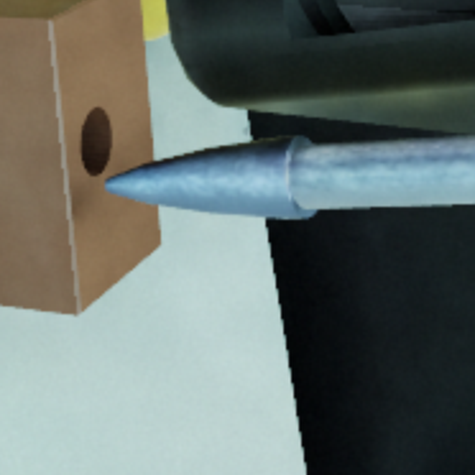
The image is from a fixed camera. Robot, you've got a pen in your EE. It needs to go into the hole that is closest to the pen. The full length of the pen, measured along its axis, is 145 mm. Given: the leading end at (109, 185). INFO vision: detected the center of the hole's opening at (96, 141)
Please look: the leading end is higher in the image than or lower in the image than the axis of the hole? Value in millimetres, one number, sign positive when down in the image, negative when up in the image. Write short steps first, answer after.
Leading end at (109, 185), hole at (96, 141)
Gap along the axis ≈ 2.8 mm
Pushed straight in, it lands at (90, 183)
Its miss has a component of 42.2 px down in the image
Scale that way ≈ 7.55 px/mm
Offset = 42.2 / 7.55 = 5.6 mm
Final answer: 5.6

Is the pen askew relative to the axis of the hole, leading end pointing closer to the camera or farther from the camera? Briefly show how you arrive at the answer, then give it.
If it were straight, the pen would be seen about 63° from end-on
It's seen about 54° from end-on
Its back end leans 63 - 54 = 9° closer to the camera, so its leading end points farther from the camera
Final answer: Farther

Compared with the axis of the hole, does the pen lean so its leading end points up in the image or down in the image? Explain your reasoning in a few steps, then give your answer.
Leading end at (109, 185)
30 mm back along its center line: (307, 176)
If it were straight, that would be at (323, 204)
The difference has a component of 27.3 px up in the image
At about 8.15 px/mm, that's 27.3 / 8.15 = 3.3 mm
Its back end leans asin(3.3 / 30) = 6° that way, so its leading end points down in the image
Final answer: Down
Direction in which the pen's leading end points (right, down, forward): [-0.82, 0.06, 0.57]
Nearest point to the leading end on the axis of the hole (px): (114, 143)
